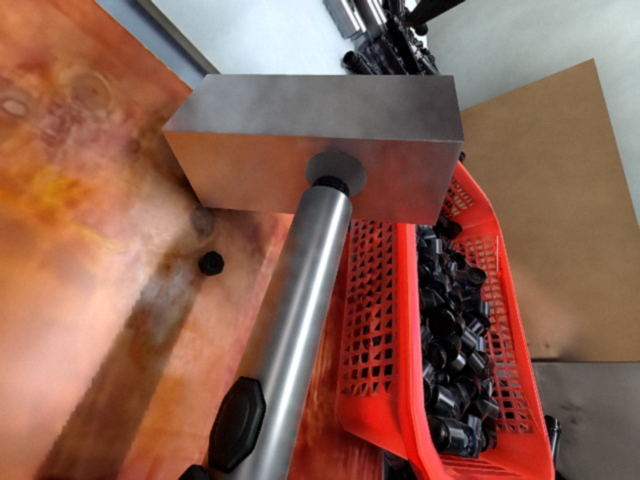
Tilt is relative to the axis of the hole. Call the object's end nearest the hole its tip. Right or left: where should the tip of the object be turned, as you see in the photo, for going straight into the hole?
left
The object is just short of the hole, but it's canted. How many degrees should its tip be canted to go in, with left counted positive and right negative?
+4°
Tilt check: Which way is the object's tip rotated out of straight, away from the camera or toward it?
The tip is rotated 4° toward the camera.
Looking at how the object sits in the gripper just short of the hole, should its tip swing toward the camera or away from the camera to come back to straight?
Its tip should swing 4° away from the camera.
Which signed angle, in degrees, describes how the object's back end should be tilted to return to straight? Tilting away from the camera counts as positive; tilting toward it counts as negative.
-4°
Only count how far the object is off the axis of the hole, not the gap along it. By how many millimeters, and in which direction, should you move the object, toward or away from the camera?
5.1 mm toward the camera
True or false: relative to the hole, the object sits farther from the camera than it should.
True
